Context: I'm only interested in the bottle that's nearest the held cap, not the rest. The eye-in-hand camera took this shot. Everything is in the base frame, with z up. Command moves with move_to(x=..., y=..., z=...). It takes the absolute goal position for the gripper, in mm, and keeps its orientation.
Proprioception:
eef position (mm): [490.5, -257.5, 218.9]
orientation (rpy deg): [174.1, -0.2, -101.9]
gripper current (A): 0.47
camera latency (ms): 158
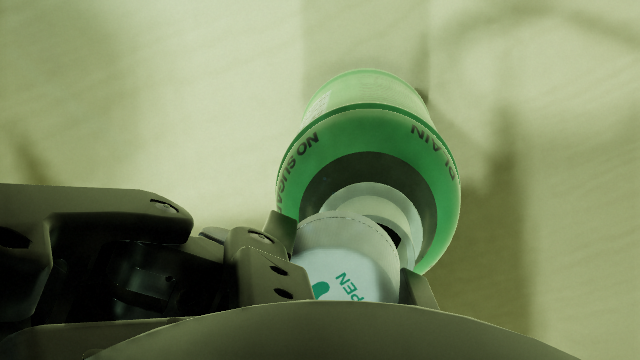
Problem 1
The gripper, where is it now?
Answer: [490.5, -257.5, 218.9]
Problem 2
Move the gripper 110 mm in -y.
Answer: move_to(x=490.5, y=-367.5, z=218.9)
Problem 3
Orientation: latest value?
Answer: [174.1, -0.2, -101.9]
